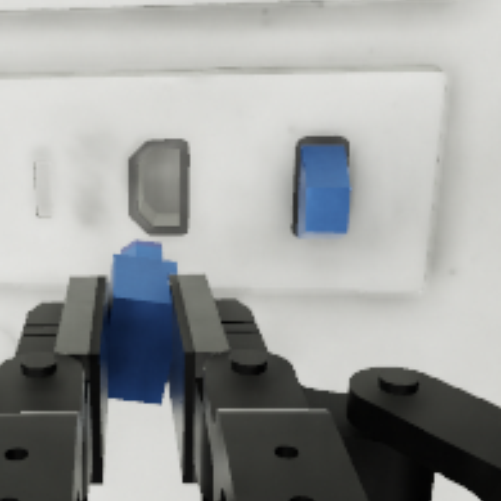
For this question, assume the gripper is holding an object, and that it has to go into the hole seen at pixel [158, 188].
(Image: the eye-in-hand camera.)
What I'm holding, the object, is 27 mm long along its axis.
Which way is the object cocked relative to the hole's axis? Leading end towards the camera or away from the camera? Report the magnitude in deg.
Towards, 6°
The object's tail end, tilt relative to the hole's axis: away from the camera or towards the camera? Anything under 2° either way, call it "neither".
Away
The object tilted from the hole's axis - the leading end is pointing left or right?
Left
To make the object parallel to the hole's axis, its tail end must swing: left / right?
Left
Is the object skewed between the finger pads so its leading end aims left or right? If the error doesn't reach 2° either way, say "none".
none
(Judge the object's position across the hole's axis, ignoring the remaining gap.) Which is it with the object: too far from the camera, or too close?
Too far from the camera, 10.6 mm.
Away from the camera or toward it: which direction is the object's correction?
Toward the camera.
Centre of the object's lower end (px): (135, 279)
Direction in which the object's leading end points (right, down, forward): [0.03, -0.49, 0.87]
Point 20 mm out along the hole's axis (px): (151, 210)
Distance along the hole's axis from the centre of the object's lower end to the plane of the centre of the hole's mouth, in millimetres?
Unclear from nearly end-on: roughly 29 to 51 mm. A look from the side would help.
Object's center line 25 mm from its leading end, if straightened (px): (120, 326)
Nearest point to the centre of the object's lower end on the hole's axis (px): (144, 229)
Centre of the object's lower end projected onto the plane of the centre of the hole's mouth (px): (150, 231)
